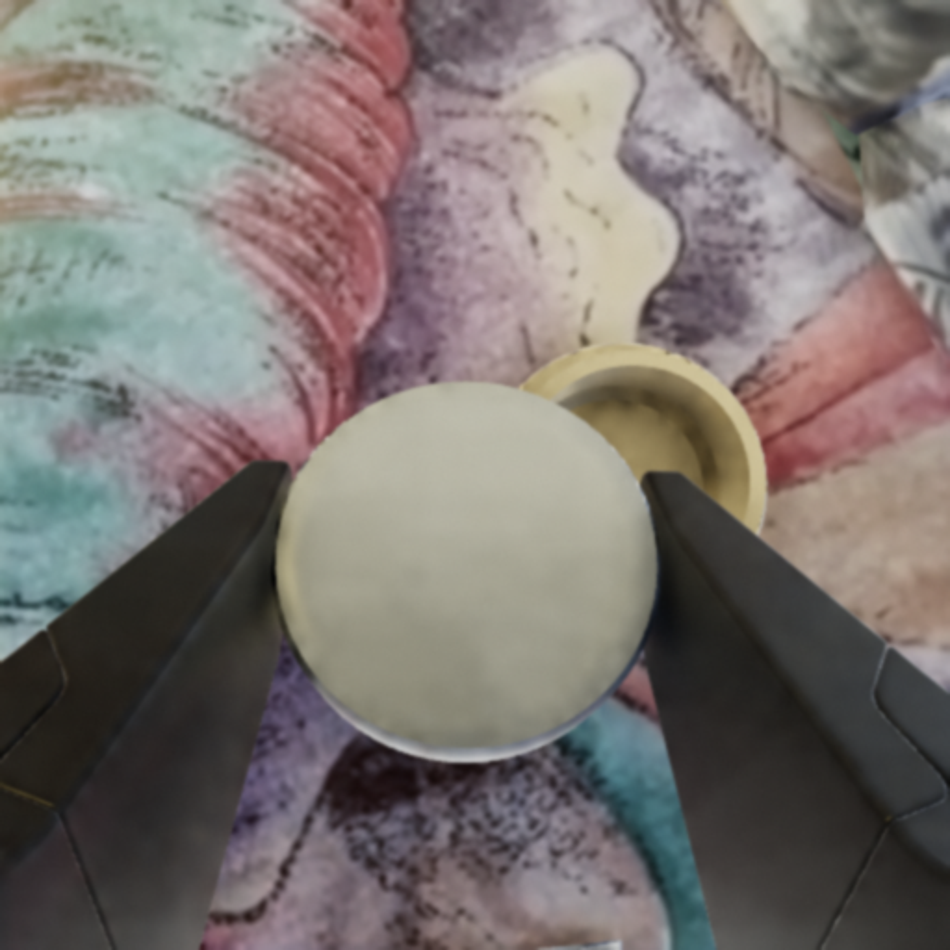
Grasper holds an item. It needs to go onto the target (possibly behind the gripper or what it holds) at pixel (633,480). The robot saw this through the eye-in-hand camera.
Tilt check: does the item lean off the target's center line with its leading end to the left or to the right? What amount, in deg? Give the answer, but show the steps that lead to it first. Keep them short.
Leading end at (465, 572)
10 mm back along its center line: (468, 543)
If it were straight, that would be at (464, 576)
The difference has a component of 4.3 px to the right
At about 10.26 px/mm, that's 4.3 / 10.26 = 0.4 mm
Its back end leans asin(0.4 / 10) = 2° that way, so its leading end points to the left
Final answer: 2 degrees left
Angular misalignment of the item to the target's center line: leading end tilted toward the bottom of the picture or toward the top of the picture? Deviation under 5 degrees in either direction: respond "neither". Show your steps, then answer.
Leading end at (465, 572)
10 mm back along its center line: (468, 543)
If it were straight, that would be at (464, 576)
The difference has a component of 32.0 px toward the top of the picture
At about 10.31 px/mm, that's 32.0 / 10.31 = 3.1 mm
Its back end leans asin(3.1 / 10) = 18° that way, so its leading end points toward the bottom of the picture
Final answer: Down
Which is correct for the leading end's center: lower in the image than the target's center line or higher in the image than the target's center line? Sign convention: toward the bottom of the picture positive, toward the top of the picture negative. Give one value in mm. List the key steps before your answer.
Leading end at (465, 572), target at (633, 480)
Gap along the axis ≈ 16.2 mm
Pushed straight on, it lands at (467, 567)
Its miss has a component of 87.8 px toward the bottom of the picture
Scale that way ≈ 7.88 px/mm
Offset = 87.8 / 7.88 = 11.1 mm
Final answer: 11.1
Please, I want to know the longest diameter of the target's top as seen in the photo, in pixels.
267
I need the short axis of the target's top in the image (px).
261
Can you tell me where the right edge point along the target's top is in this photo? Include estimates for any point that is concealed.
(766, 480)
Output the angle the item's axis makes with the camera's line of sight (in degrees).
16
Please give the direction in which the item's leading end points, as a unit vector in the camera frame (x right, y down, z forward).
[-0.04, 0.38, 0.92]
